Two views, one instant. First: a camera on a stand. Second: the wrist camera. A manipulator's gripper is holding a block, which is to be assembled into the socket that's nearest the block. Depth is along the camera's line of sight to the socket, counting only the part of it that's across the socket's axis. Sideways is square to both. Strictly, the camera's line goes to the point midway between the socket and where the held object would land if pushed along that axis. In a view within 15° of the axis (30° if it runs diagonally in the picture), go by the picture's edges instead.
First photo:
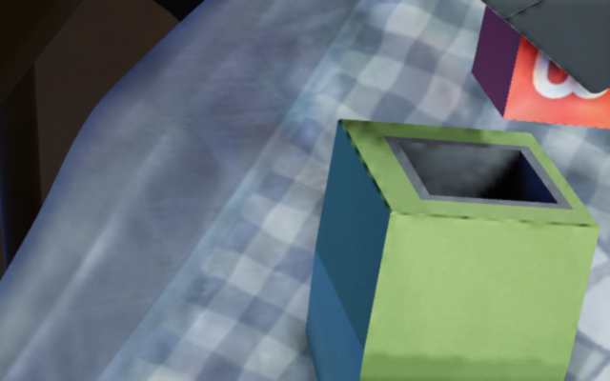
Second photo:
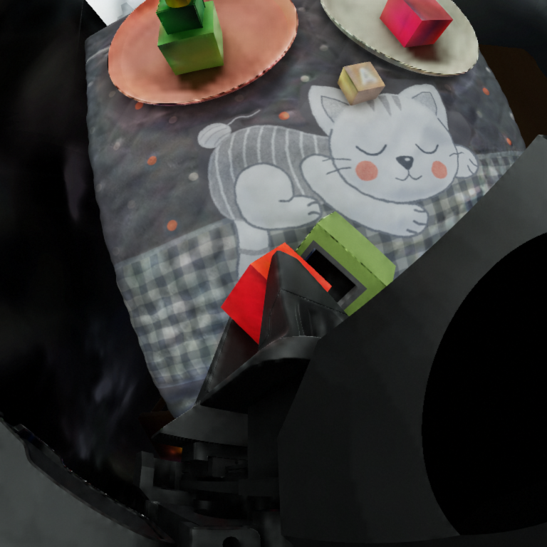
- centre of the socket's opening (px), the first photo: (476, 171)
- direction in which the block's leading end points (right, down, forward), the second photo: [0.47, -0.37, 0.80]
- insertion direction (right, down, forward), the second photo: [0.46, -0.37, 0.80]
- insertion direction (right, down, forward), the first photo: [-0.16, 0.91, 0.38]
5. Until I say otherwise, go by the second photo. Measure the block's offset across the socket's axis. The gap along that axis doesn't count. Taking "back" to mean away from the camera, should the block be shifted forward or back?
back
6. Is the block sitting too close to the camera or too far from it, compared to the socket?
Too close
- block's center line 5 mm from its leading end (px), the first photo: (549, 81)
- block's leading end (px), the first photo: (545, 101)
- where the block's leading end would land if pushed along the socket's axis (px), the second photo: (306, 268)
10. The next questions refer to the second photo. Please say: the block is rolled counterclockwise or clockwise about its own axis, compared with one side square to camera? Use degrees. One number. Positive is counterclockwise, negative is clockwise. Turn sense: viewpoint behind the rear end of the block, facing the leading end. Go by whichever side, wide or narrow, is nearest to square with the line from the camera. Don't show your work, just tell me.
4
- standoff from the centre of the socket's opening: 21.4 mm
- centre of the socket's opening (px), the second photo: (319, 287)
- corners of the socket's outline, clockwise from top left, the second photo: (314, 247), (359, 288), (323, 321), (283, 285)
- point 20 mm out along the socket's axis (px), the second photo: (306, 303)
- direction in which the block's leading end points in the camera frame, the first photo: [-0.17, 0.91, 0.38]
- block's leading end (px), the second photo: (291, 283)
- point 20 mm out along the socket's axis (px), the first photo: (491, 96)
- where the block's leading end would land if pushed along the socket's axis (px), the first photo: (527, 181)
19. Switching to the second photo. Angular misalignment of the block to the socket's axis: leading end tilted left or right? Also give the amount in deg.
right, 1°
